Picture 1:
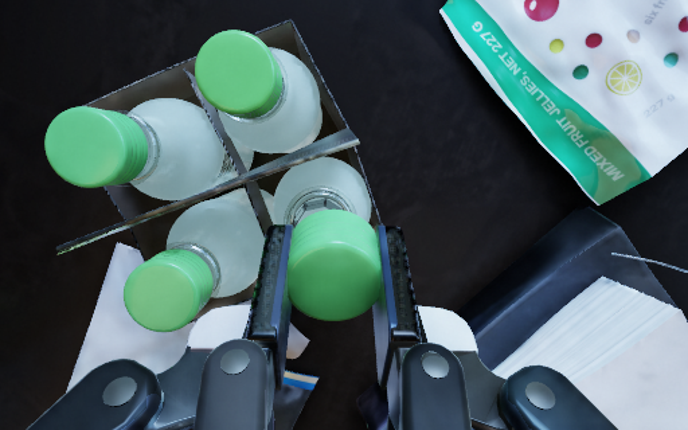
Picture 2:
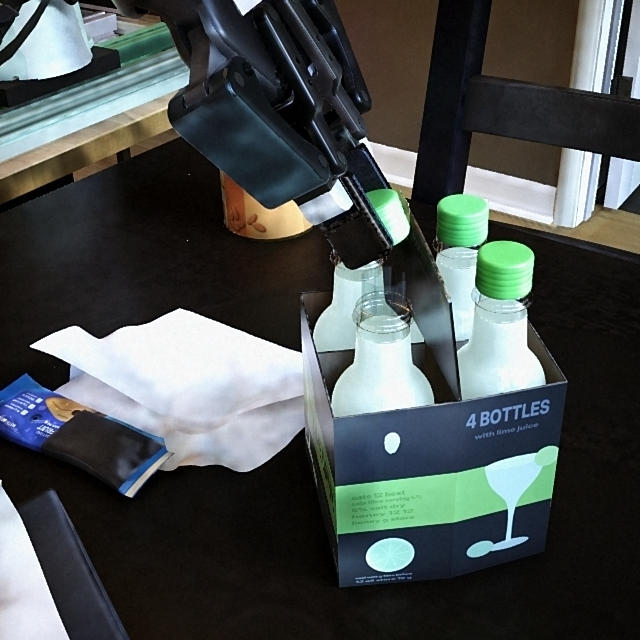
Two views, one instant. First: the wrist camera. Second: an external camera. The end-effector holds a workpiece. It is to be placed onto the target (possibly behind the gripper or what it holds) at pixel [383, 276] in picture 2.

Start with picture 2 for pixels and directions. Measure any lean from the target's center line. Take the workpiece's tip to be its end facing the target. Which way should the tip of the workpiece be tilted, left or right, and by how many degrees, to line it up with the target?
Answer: Left, 20 degrees

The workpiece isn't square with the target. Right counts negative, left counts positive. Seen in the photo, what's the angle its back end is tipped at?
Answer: 20°

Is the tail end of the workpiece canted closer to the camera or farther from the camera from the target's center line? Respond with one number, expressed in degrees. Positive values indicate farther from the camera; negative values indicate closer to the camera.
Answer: 4

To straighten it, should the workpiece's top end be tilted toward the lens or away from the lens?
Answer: Toward the lens, 4 degrees.

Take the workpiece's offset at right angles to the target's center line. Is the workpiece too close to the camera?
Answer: Yes.
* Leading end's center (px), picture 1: (333, 246)
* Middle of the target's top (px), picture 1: (320, 232)
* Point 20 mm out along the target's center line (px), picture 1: (318, 245)
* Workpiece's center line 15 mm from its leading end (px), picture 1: (333, 279)
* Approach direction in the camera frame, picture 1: [-0.04, -0.14, 0.99]
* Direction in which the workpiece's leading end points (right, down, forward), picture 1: [-0.02, -0.48, 0.88]
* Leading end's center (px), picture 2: (381, 239)
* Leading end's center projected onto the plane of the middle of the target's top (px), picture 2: (381, 281)
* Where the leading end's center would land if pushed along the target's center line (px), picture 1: (333, 233)

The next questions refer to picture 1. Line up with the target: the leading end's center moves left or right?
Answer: Left

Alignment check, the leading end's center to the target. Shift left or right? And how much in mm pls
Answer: Left, 4.3 mm
